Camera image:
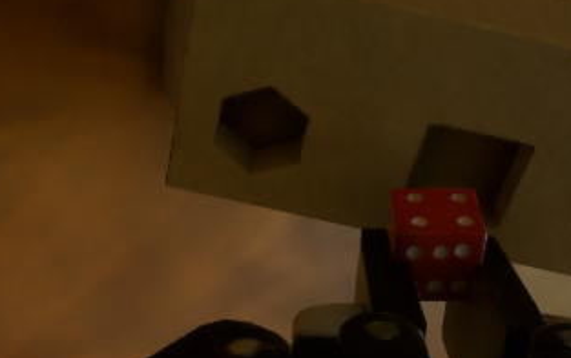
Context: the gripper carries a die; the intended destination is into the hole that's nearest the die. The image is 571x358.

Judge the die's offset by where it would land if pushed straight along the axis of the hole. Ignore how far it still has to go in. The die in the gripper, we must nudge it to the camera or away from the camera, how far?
Away from the camera, 1 mm.
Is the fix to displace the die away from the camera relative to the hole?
Yes
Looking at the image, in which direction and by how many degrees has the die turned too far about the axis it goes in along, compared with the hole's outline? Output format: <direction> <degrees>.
counterclockwise 12
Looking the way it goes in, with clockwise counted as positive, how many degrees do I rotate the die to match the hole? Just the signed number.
+12
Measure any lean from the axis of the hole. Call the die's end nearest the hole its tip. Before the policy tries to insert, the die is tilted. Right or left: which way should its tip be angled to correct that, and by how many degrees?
Right, 6 degrees
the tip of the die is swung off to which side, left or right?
left
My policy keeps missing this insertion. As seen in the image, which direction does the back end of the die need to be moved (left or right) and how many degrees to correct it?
Left, 6 degrees
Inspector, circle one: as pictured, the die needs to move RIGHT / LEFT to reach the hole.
Right
